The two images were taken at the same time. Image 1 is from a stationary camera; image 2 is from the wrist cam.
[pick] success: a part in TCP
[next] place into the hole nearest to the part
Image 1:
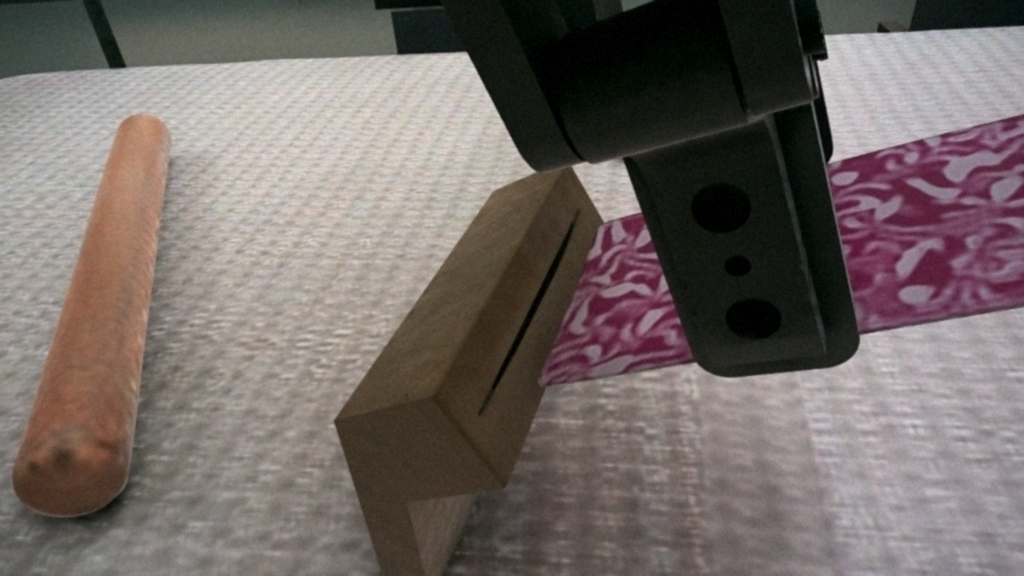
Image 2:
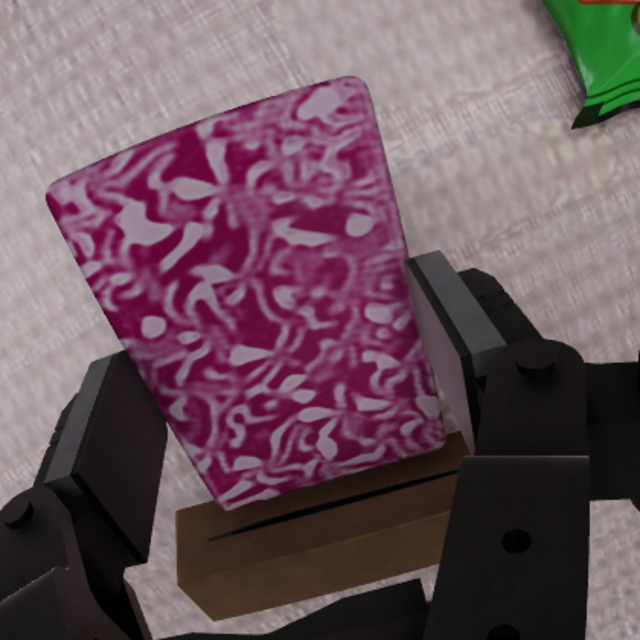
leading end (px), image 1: (571, 296)
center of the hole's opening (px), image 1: (540, 296)
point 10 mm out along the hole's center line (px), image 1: (580, 283)
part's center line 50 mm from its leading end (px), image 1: (829, 238)
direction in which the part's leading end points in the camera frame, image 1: [-0.85, 0.20, 0.48]
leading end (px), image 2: (333, 479)
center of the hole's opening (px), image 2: (342, 501)
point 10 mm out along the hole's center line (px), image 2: (333, 478)
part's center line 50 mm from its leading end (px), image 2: (263, 306)
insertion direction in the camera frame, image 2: [0.21, 0.63, 0.75]
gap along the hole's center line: 6.3 mm
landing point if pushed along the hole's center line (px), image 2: (339, 494)
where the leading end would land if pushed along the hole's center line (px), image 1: (546, 303)
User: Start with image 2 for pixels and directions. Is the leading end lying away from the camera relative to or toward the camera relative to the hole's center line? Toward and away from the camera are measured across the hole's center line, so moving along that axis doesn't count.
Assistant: away
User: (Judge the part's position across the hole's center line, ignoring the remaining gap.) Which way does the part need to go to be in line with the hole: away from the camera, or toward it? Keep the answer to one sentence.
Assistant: It needs to go toward the camera.
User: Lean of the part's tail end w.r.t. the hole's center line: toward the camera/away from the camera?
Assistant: away
